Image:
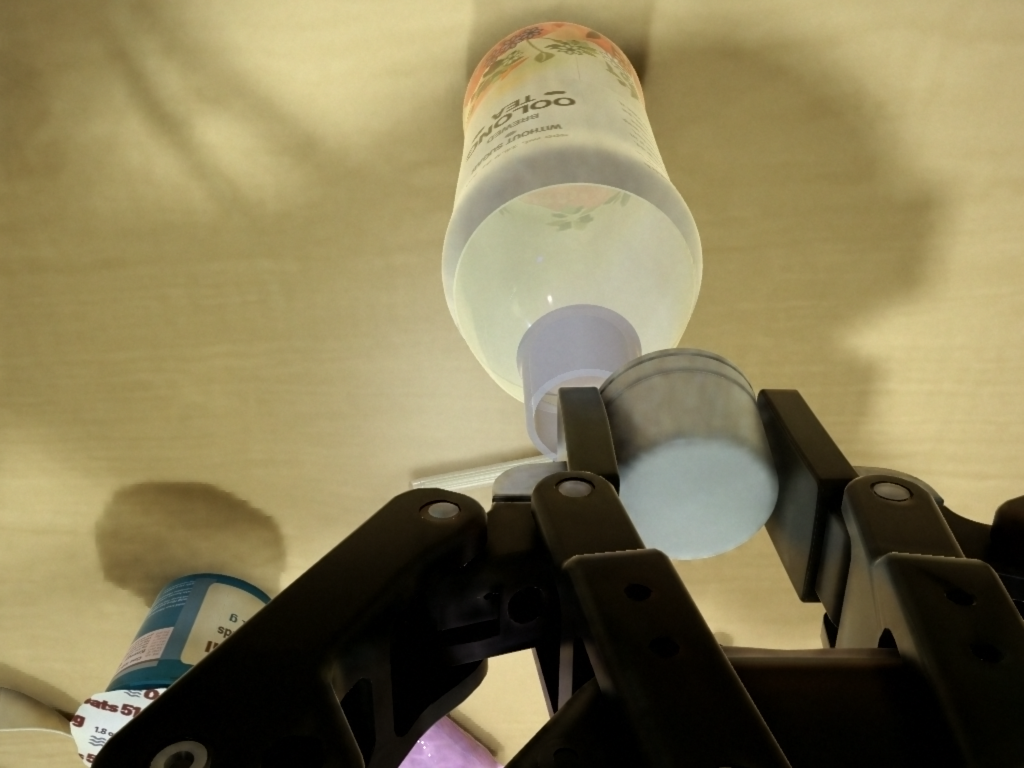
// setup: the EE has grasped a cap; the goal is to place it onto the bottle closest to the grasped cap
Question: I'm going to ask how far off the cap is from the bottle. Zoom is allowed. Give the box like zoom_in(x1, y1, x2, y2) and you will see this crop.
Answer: zoom_in(480, 140, 930, 590)
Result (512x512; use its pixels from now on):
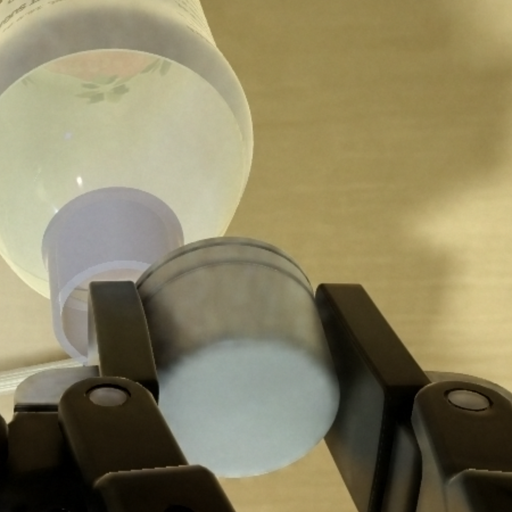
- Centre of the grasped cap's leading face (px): [217, 312]
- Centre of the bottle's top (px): [122, 319]
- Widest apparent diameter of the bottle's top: 140 px
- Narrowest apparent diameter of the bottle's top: 112 px
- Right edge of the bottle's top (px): [193, 307]
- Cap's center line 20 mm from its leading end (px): [235, 392]
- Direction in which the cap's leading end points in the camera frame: [0.01, -0.58, 0.82]
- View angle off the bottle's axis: 37°
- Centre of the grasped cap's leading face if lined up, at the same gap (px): [125, 342]
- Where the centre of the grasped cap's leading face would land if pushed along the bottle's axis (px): [211, 289]
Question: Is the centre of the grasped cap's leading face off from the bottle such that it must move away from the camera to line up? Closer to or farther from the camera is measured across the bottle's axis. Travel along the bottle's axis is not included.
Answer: Yes
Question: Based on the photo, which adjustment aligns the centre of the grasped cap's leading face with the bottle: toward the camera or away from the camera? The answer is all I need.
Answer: Away
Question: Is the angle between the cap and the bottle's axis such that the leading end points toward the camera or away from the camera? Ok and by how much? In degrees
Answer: Toward, 1°
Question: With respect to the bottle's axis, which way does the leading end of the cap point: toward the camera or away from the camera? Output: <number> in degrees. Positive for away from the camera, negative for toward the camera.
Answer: -1
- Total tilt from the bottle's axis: 1°
